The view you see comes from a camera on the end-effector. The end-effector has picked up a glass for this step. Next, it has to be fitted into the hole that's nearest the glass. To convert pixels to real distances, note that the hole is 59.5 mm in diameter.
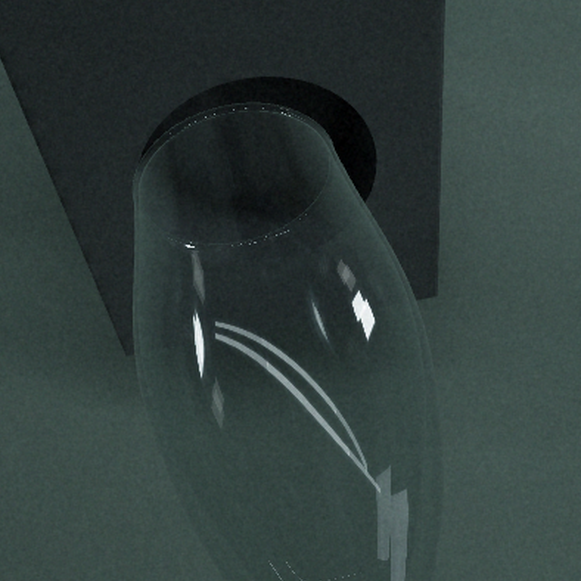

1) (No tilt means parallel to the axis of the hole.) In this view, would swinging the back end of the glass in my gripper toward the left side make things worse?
No

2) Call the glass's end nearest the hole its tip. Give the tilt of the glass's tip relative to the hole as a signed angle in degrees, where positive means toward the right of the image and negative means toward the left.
-3°

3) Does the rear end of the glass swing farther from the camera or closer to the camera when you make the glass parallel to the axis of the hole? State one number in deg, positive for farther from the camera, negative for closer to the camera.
-8

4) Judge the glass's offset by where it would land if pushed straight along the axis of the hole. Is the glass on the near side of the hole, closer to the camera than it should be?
Yes

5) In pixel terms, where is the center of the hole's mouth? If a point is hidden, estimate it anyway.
(258, 181)

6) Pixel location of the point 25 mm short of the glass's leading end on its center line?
(256, 262)

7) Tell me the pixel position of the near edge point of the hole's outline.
(240, 79)

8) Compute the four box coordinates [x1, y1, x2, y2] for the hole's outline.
[136, 76, 376, 266]

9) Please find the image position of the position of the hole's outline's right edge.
(376, 158)

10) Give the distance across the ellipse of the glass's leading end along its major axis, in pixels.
206

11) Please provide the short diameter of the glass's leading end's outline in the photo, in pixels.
140

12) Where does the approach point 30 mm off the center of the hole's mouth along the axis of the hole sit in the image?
(275, 267)

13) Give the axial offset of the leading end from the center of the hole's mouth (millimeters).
4

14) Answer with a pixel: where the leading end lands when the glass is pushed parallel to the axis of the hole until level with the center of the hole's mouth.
(233, 168)

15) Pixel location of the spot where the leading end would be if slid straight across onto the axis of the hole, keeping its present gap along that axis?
(260, 192)

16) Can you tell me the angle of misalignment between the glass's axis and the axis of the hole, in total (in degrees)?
9

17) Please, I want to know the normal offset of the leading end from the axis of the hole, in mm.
7
